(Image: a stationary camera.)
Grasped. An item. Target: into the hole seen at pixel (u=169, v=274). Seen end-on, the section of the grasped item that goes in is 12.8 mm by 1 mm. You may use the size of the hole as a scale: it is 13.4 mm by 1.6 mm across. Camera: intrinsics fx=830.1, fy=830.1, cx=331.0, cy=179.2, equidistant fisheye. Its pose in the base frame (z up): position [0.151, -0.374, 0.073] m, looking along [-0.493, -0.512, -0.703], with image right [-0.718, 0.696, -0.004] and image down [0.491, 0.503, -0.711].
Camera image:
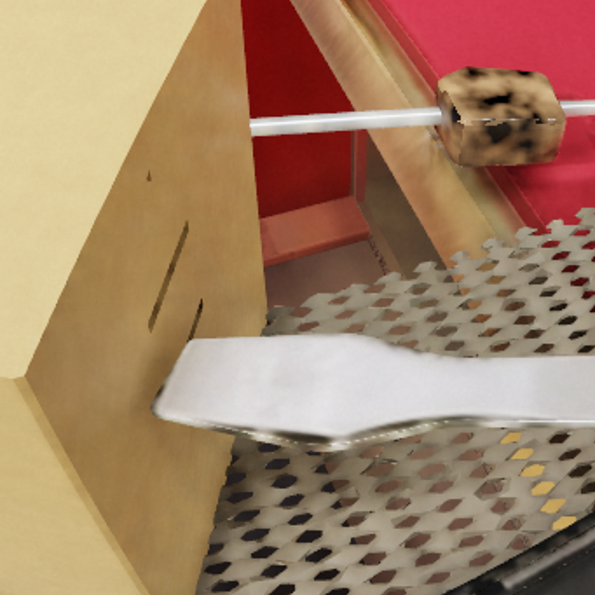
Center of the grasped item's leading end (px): (163,377)
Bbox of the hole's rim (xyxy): [147, 218, 189, 334]
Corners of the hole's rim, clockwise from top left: (187,218), (189,229), (150,334), (147,324)
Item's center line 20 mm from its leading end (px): (378,387)
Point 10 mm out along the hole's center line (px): (271,288)
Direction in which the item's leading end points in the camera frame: [-0.98, 0.01, 0.18]
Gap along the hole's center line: 1.3 mm
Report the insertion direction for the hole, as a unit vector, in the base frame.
[0.60, -0.80, 0.00]
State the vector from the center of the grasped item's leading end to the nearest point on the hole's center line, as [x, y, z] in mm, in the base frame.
[-7.2, -5.4, 4.0]
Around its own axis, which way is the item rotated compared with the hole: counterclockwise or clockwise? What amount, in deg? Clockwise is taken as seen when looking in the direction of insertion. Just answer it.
11.8 deg clockwise
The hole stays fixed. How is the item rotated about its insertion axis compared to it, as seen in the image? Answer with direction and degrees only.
clockwise 11.8 degrees
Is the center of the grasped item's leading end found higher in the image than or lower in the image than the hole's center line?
Lower
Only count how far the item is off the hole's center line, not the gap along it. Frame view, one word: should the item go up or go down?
up
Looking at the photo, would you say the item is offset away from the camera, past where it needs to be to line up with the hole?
No
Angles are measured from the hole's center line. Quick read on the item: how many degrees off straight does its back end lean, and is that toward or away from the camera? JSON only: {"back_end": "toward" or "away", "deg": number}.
{"back_end": "toward", "deg": 4.9}
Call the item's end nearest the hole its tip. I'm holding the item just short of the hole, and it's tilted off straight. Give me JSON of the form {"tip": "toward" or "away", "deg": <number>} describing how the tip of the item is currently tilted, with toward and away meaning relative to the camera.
{"tip": "away", "deg": 4.9}
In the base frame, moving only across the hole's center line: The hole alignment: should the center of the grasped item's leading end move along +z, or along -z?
+z
